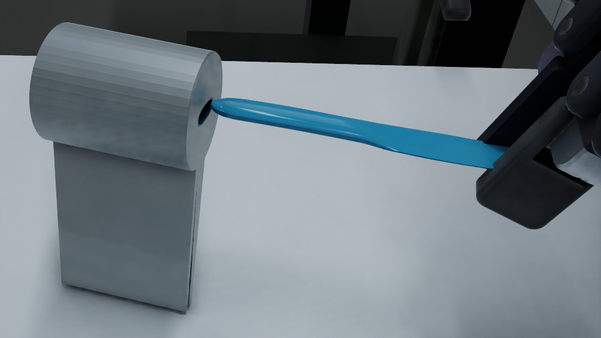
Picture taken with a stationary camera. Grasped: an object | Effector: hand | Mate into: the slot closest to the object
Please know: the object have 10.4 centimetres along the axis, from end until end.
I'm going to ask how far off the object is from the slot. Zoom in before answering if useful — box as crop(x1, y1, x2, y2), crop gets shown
crop(170, 10, 410, 250)
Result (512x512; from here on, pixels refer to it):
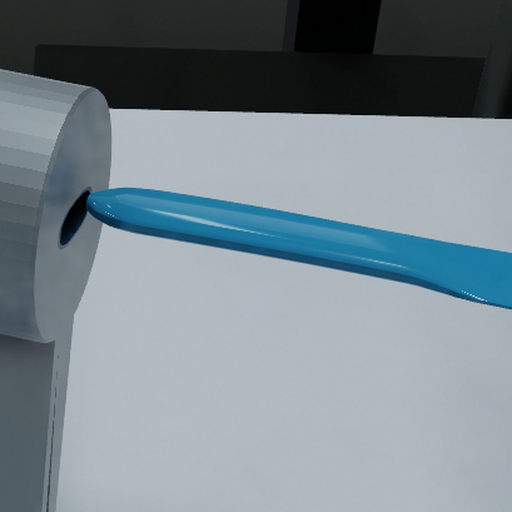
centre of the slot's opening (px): [75, 217]
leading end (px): [89, 201]
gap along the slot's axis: 3 mm
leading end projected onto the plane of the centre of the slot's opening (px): [71, 197]

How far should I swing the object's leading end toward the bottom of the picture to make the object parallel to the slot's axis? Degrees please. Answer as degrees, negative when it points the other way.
-1

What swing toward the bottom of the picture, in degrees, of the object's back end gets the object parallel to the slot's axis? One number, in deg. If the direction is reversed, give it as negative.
+1

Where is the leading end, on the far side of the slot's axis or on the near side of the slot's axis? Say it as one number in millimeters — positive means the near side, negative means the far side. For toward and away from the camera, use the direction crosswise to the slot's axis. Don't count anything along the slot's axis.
+4

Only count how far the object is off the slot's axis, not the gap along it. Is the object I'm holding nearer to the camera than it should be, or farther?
It's nearer than it should be.
